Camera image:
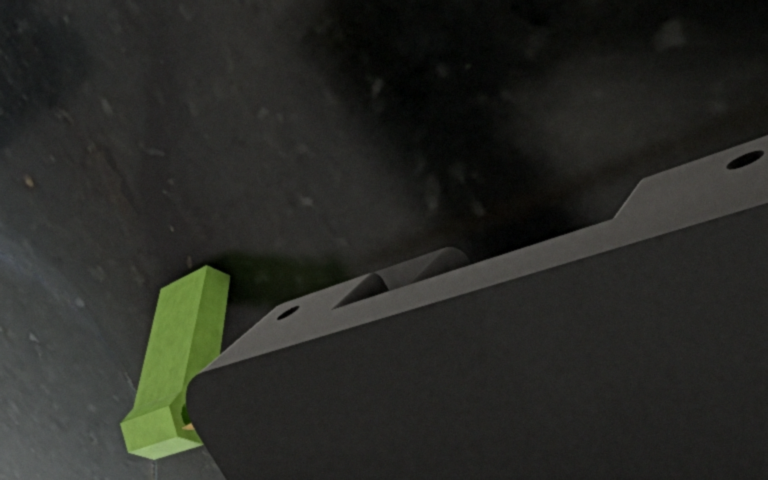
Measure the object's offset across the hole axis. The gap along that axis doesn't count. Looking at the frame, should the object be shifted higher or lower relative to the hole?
Higher
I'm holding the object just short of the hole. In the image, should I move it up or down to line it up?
up
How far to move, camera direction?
6.3 mm away from the camera.
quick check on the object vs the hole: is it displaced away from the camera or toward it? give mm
toward the camera, 6.3 mm
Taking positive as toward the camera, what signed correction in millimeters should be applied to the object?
-6.3 mm
